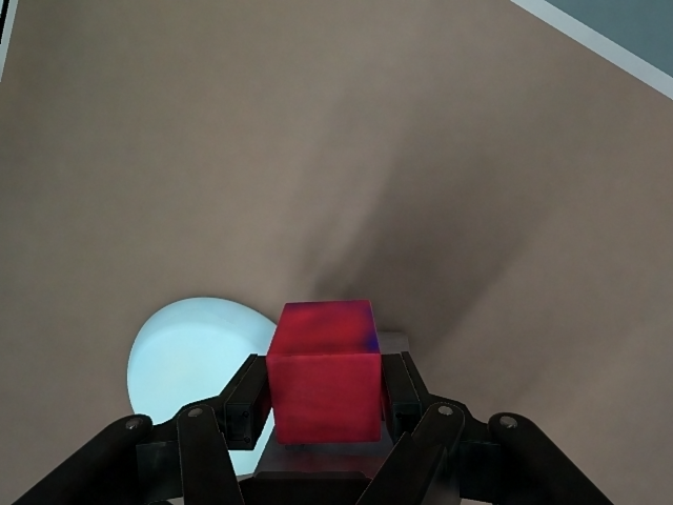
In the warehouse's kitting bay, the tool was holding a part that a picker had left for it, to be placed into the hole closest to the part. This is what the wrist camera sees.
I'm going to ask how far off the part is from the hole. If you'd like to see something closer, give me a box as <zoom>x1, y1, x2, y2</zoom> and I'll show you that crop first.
<zoom>200, 215, 490, 505</zoom>
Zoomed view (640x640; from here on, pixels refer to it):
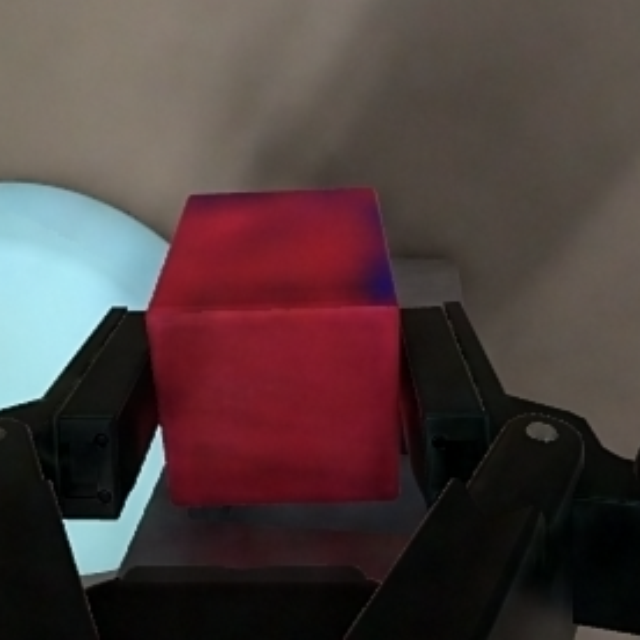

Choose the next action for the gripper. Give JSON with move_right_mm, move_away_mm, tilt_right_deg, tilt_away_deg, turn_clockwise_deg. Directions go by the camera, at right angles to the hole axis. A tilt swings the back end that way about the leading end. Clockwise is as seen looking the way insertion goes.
{"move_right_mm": 7.8, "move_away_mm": -0.8, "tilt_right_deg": 0, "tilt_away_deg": 5, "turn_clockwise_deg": 7}
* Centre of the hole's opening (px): (320, 434)
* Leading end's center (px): (288, 416)
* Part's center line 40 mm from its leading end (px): (279, 276)
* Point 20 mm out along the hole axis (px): (316, 363)
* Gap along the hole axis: 5 mm
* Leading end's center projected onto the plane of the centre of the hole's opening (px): (289, 434)
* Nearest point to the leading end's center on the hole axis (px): (319, 416)
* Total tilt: 5°
